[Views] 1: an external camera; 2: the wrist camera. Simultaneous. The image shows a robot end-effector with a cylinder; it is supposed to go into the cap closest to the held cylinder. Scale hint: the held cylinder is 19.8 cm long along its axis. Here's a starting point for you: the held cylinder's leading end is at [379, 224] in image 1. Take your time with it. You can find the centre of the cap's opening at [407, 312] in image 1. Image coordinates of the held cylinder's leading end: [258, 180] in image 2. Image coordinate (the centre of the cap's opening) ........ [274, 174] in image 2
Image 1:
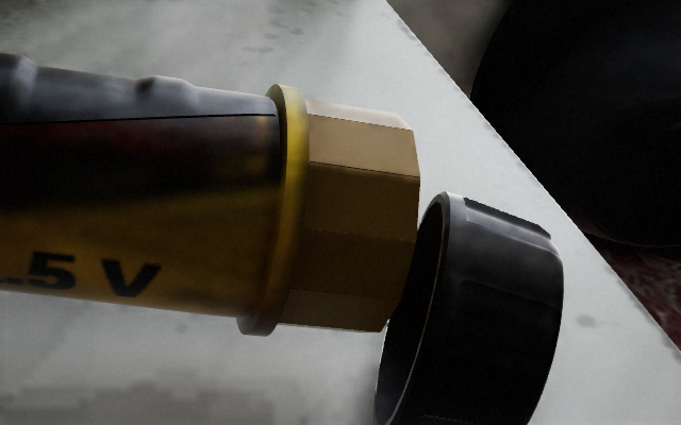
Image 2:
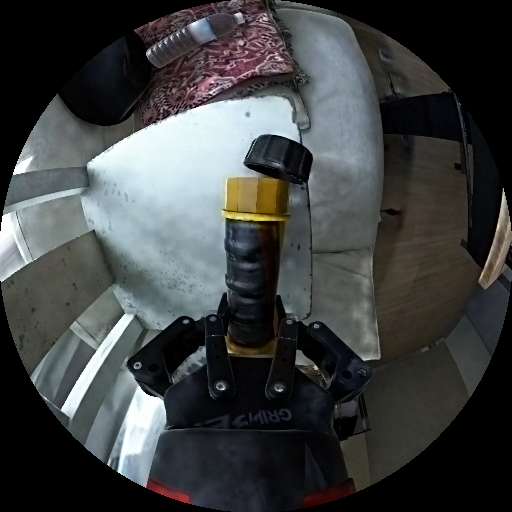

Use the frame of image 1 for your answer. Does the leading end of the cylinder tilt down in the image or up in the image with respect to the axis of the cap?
Up
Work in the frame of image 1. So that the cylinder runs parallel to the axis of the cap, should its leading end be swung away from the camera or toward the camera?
Toward
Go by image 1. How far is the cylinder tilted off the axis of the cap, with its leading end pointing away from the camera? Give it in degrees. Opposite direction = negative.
12.1
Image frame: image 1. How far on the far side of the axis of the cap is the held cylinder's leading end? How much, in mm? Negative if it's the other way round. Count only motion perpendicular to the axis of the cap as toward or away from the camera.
0.9
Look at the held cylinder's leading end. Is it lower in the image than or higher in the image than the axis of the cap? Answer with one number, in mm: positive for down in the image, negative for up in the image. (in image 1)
-16.1
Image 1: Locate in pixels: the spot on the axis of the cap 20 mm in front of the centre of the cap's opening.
[313, 287]
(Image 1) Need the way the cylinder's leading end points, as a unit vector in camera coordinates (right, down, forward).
[0.96, 0.12, 0.26]
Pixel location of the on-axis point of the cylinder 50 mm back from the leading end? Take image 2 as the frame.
[254, 247]
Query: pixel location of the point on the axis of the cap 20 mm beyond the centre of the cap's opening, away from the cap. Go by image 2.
[266, 197]
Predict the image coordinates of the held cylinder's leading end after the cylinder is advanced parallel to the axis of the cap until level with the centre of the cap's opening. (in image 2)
[262, 167]
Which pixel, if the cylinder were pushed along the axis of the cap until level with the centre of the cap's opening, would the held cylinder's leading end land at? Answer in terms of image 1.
[426, 236]
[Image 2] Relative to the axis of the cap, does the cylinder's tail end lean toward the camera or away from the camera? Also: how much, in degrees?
Toward, 0.5 degrees
